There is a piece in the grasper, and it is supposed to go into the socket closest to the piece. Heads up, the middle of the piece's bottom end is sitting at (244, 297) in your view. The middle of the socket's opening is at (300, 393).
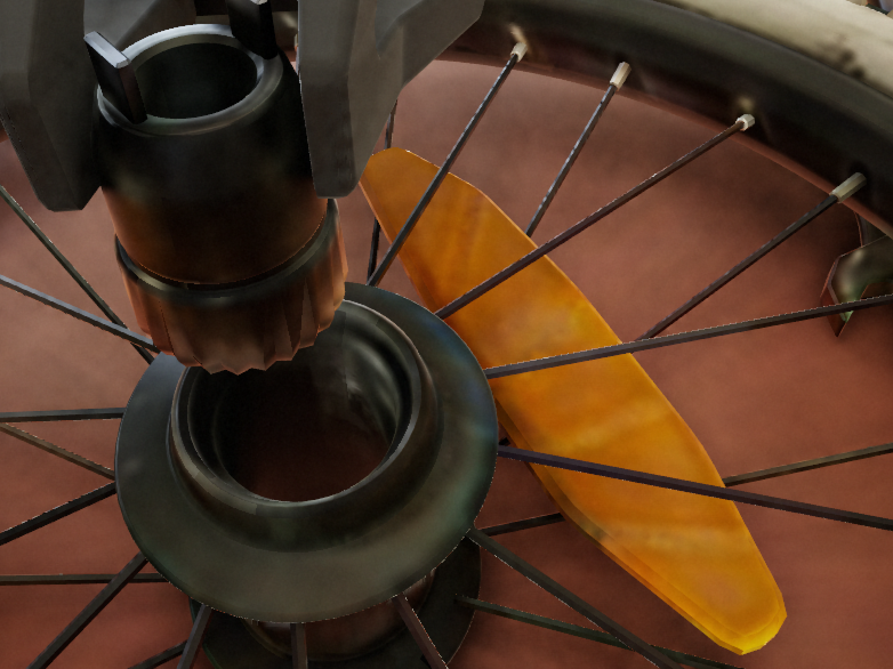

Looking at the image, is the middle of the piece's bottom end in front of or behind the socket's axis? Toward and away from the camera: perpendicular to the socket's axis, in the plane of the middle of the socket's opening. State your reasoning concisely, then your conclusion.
Leading end at (244, 297), socket at (300, 393)
Gap along the axis ≈ 33.5 mm
Pushed straight in, it lands at (282, 446)
Its miss has a component of 46.9 px toward the viewer
Scale that way ≈ 5.92 px/mm
Offset = 46.9 / 5.92 = 7.9 mm
=> In front

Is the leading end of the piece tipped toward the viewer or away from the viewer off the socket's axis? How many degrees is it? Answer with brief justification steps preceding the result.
Leading end at (244, 297)
30 mm back along its center line: (194, 83)
If it were straight, that would be at (191, 85)
The difference has a component of 1.1 px away from the viewer
At about 6.65 px/mm, that's 1.1 / 6.65 = 0.2 mm
Its back end leans asin(0.2 / 30) = 0° that way
=> 0°
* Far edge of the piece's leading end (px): (230, 228)
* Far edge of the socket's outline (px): (279, 306)
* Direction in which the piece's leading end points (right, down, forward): [0.03, 0.69, 0.72]
